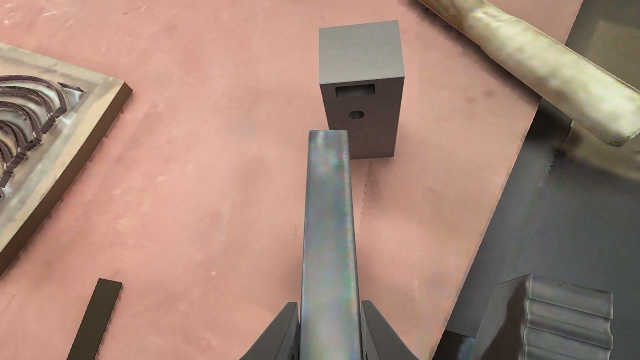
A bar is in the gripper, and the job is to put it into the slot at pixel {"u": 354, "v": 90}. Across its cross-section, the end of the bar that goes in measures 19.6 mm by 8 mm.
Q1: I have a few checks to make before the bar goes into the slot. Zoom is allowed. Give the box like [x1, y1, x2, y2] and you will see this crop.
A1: [190, 30, 460, 300]
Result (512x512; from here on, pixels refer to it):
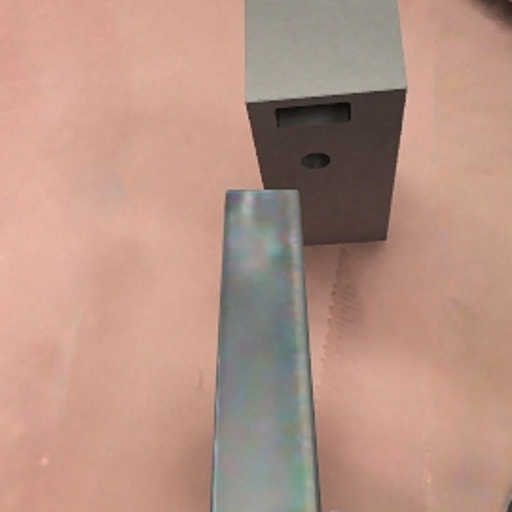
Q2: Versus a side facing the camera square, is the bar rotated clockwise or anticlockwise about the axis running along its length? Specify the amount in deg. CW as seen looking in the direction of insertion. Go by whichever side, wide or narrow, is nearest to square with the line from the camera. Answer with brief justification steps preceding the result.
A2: Across its leading end, its midline runs from (225, 199) to (299, 199)
Square to the camera, that would run from (225, 199) to (299, 198)
So it's rolled about 1° clockwise
Answer: clockwise, 1°
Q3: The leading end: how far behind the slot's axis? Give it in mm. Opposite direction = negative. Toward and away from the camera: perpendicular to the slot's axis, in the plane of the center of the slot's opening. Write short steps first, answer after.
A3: Leading end at (262, 199), slot at (312, 115)
Gap along the axis ≈ 23.3 mm
Pushed straight in, it lands at (260, 126)
Its miss has a component of 8.3 px away from the viewer
Scale that way ≈ 2.2 px/mm
Offset = 8.3 / 2.2 = 3.8 mm
Answer: 3.8
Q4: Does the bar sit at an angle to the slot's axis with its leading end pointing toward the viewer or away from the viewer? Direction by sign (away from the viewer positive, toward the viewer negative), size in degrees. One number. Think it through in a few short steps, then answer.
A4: If it were straight, the bar would be seen about 60° from end-on
It's seen about 40° from end-on
Its tail end leans 60 - 40 = 20° toward the viewer, so its leading end points away from the viewer
Answer: 20
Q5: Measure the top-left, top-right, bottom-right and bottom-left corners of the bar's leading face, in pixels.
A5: (224, 187), (299, 187), (298, 210), (226, 210)
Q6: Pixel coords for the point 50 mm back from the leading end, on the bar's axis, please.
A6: (263, 350)
